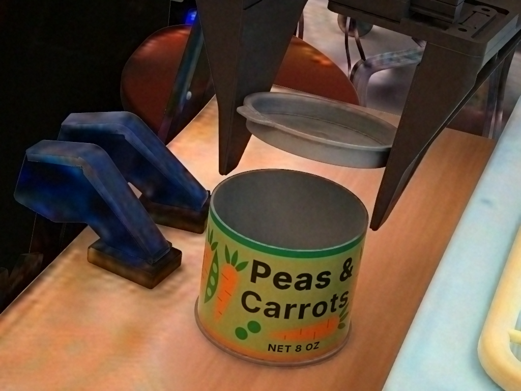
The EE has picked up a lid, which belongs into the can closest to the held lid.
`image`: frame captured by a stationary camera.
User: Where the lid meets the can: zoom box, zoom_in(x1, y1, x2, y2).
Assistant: zoom_in(180, 30, 500, 350)
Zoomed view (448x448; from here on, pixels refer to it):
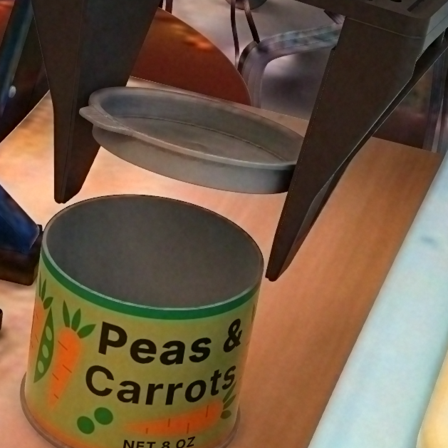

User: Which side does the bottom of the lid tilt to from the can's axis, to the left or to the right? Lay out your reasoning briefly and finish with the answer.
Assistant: Bottom at (194, 156)
10 mm back along its center line: (203, 122)
If it were straight, that would be at (200, 124)
The difference has a component of 3.4 px to the right
At about 3.6 px/mm, that's 3.4 / 3.6 = 0.9 mm
Its tail end leans asin(0.9 / 10) = 5° that way, so its bottom points to the left
So: left

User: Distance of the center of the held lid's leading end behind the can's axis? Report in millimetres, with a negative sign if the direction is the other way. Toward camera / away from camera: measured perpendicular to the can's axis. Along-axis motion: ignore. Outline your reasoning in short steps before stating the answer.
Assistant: Bottom at (194, 156), can at (153, 249)
Gap along the axis ≈ 27.0 mm
Pushed straight in, it lands at (181, 239)
Its miss has a component of 13.7 px away from the viewer
Scale that way ≈ 1.75 px/mm
Offset = 13.7 / 1.75 = 7.8 mm
So: 7.8

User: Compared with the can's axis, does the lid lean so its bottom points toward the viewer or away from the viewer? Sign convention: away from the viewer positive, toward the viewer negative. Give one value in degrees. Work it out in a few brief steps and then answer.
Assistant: If it were straight, the lid would be seen about 63° from end-on
It's seen about 76° from end-on
Its tail end leans 76 - 63 = 13° away from the viewer, so its bottom points toward the viewer
So: -13
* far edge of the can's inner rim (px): (161, 198)
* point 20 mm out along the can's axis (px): (162, 187)
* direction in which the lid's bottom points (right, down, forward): [-0.23, 0.93, 0.29]
